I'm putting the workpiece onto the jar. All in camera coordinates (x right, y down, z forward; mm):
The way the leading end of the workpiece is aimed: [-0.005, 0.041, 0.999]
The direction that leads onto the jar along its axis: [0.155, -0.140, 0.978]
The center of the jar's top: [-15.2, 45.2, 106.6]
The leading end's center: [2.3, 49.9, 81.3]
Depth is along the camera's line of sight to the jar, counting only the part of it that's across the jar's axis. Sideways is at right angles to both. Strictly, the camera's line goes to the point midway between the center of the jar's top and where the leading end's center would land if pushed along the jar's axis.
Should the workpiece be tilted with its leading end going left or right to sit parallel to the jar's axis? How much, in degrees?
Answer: right, 5.4 degrees
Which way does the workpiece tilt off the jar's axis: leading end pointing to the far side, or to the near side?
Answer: far side
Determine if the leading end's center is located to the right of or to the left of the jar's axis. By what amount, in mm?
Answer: right, 21 mm
